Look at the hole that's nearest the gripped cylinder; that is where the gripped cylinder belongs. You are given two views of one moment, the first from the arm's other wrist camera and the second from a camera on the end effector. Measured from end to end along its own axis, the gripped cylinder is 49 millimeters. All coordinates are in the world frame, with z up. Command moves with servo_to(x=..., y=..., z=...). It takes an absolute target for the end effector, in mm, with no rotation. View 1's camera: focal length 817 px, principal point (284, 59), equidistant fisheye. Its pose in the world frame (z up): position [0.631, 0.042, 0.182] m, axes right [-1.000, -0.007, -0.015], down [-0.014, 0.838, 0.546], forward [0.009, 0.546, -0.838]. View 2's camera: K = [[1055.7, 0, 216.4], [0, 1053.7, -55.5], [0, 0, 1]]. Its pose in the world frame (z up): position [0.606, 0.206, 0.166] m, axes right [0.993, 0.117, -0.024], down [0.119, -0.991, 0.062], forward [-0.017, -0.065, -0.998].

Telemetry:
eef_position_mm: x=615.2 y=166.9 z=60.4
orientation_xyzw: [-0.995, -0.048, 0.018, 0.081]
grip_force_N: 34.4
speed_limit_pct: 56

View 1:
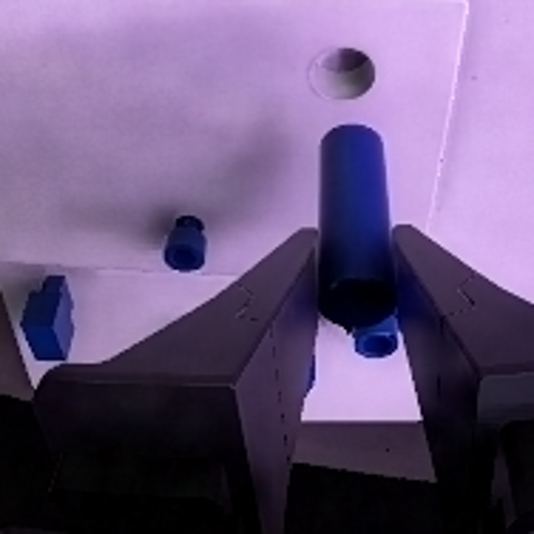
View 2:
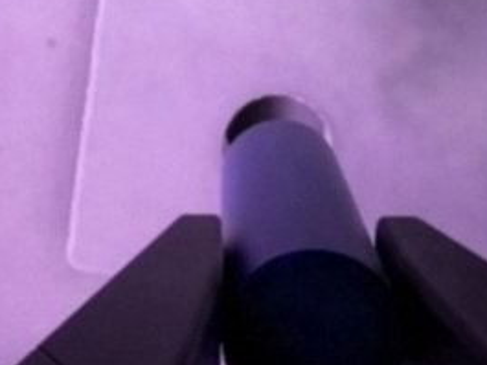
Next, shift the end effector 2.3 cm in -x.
servo_to(x=592.2, y=166.9, z=60.4)

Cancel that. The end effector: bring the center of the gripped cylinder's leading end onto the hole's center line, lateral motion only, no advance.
servo_to(x=616.1, y=164.0, z=60.4)
